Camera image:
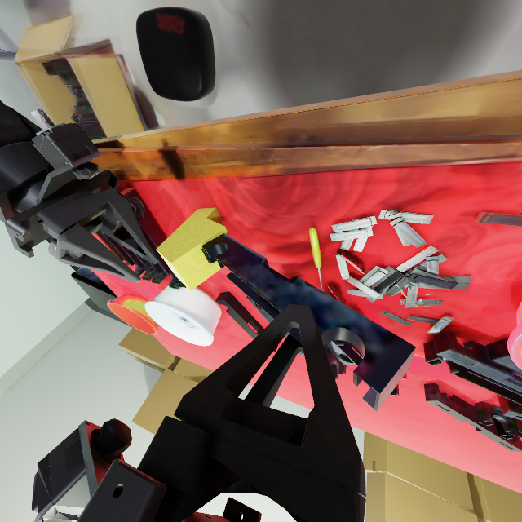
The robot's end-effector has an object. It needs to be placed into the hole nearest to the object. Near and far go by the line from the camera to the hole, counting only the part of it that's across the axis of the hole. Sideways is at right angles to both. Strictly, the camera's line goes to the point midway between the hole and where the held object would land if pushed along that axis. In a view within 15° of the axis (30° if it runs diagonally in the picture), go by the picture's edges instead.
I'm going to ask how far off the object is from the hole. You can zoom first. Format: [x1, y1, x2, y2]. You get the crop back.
[160, 190, 280, 310]
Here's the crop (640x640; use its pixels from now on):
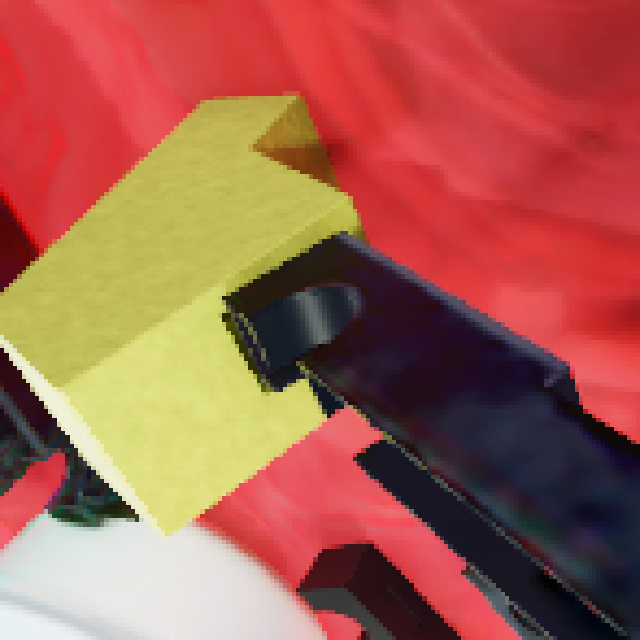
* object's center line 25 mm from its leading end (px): [359, 346]
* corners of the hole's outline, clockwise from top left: [219, 315], [336, 236], [373, 317], [265, 396]
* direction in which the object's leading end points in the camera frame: [-0.58, -0.37, 0.72]

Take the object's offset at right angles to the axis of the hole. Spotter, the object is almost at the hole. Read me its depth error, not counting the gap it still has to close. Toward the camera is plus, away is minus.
+3 mm

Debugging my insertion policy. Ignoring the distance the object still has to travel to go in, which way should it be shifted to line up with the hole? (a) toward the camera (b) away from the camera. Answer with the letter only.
b
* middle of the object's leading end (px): [302, 305]
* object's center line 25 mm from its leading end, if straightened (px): [368, 345]

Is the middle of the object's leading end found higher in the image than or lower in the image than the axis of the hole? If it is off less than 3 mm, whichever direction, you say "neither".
neither

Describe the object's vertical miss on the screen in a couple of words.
Too far up
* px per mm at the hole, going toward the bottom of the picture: 4.7
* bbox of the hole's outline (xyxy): [219, 236, 373, 396]
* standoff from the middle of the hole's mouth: 3 mm

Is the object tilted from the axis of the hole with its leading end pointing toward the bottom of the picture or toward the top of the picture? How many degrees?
up, 3°

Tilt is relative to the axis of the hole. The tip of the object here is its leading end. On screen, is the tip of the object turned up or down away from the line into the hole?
up
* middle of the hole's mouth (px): [300, 316]

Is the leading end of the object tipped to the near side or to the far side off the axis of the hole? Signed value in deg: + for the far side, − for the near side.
4

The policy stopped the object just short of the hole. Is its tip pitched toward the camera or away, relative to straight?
Its tip is pitched away from the camera.
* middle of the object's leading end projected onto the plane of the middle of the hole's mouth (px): [296, 301]
